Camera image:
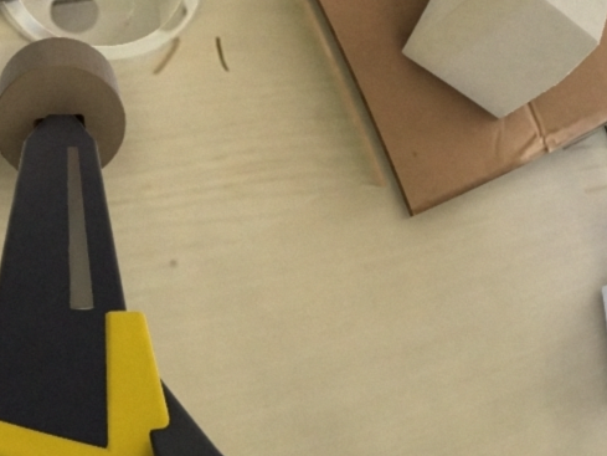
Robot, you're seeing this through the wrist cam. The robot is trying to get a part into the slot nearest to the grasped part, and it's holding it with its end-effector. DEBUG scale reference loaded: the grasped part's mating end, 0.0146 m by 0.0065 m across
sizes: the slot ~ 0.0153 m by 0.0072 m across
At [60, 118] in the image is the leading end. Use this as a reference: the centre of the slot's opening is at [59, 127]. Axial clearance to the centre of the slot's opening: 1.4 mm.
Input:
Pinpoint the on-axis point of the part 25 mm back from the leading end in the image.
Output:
[60, 152]
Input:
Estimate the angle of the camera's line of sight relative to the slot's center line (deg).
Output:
27
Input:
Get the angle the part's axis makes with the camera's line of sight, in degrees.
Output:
21
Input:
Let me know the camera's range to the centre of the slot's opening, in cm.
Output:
19.7 cm
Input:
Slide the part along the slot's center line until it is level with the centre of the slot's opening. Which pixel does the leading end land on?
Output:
[60, 116]
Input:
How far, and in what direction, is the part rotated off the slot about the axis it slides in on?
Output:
7 degrees clockwise
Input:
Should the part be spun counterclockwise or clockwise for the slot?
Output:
Counterclockwise
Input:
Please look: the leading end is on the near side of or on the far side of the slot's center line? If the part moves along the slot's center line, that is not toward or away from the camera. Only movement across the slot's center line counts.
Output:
Near side
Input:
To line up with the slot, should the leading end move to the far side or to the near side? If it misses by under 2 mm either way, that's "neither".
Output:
Far side
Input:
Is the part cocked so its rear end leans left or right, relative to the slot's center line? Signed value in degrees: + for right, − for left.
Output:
-1
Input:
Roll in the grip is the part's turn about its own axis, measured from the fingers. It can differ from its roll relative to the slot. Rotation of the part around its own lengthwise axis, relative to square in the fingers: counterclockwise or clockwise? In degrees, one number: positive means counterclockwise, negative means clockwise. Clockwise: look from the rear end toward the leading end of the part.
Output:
-3
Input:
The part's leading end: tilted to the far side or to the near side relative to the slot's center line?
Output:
Far side
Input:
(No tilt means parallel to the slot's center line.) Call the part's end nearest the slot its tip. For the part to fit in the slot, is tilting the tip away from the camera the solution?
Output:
No
